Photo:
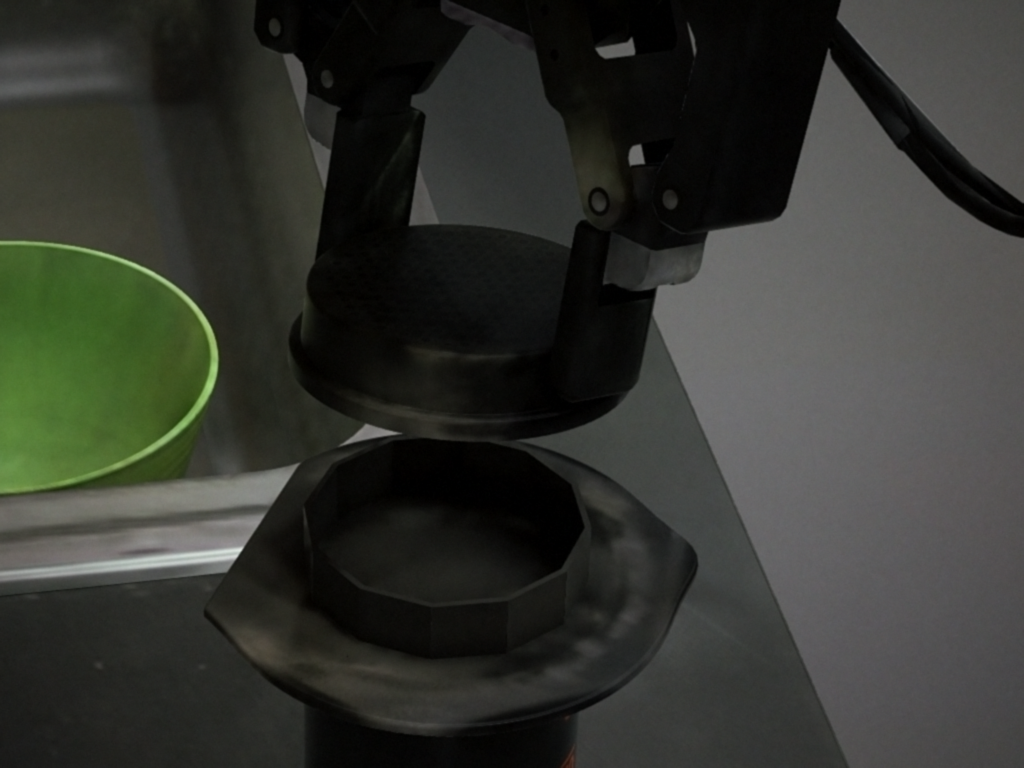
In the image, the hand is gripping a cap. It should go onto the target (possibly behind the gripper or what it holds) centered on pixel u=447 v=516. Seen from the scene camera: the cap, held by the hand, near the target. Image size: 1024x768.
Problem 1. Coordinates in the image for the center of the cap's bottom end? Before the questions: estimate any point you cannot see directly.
(461, 363)
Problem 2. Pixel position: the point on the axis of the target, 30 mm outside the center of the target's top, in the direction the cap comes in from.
(450, 405)
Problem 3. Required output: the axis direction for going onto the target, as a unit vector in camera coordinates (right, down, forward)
[-0.03, 0.82, 0.58]
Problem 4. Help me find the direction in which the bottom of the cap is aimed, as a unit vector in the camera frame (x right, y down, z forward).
[-0.06, 0.89, 0.45]
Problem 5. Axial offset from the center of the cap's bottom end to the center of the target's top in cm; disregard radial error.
3.87 cm
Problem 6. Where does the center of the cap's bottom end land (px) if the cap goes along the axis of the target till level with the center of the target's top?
(457, 507)
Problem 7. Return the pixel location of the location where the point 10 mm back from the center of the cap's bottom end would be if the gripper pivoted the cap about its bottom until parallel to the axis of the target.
(462, 325)
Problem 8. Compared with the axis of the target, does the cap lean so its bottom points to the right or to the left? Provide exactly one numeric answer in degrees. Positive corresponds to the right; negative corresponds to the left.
-2
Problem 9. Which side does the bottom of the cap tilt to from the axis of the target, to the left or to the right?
Left
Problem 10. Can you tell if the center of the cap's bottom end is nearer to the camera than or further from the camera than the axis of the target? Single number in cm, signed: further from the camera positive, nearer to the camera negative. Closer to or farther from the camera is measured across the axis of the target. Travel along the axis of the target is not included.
0.33
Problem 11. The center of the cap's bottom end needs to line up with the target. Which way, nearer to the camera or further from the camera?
Nearer
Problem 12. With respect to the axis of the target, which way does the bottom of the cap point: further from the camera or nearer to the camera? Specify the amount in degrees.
9° nearer
